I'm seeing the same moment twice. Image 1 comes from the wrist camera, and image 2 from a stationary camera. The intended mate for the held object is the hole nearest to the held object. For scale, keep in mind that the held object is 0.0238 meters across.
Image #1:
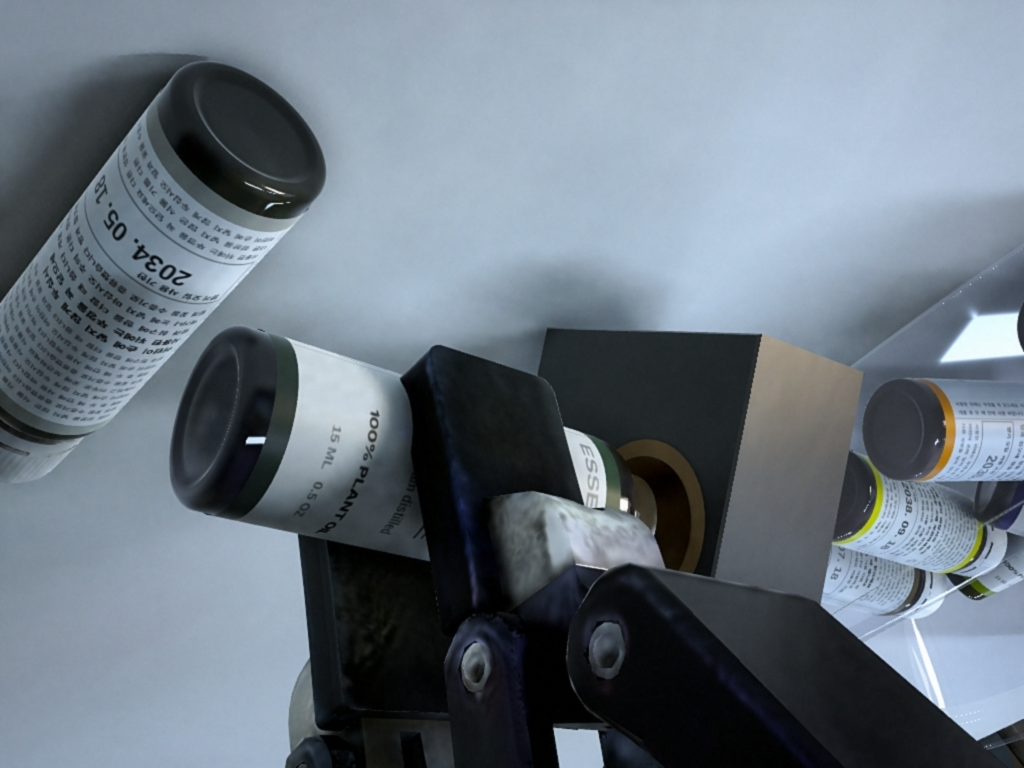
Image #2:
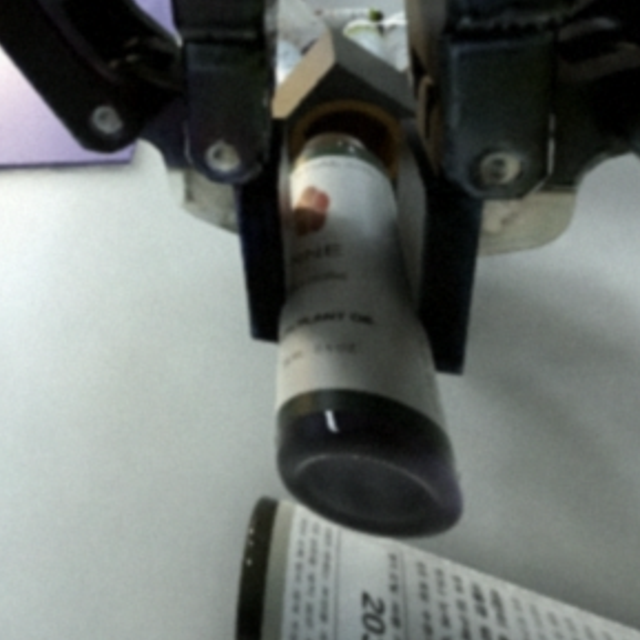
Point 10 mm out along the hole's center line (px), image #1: x=591, y=520
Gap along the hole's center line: 7.6 mm
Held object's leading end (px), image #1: x=620, y=523
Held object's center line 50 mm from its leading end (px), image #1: x=347, y=450
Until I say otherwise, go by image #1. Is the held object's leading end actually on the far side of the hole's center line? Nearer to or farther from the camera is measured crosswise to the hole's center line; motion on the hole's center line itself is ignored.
No
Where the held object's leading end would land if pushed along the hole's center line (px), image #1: x=654, y=529
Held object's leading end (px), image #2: x=334, y=157
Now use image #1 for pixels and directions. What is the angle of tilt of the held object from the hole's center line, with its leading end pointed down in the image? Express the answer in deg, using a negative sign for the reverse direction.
3
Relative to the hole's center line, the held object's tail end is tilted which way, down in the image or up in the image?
Up
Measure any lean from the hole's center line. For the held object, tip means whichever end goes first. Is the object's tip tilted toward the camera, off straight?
Yes.
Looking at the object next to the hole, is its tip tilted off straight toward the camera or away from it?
Its tip is tilted off toward the camera.
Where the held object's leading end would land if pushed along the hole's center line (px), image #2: x=332, y=141
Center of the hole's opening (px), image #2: x=346, y=148
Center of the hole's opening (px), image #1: x=635, y=528
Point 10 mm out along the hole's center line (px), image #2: x=350, y=171
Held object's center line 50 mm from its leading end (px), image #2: x=351, y=347
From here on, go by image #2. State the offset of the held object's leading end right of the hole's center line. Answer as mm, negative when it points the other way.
-3.5
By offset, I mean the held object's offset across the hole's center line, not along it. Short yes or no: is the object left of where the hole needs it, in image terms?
Yes
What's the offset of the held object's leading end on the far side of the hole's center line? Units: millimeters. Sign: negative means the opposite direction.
-2.6
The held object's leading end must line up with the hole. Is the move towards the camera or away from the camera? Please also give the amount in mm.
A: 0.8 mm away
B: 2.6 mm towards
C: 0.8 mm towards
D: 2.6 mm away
D
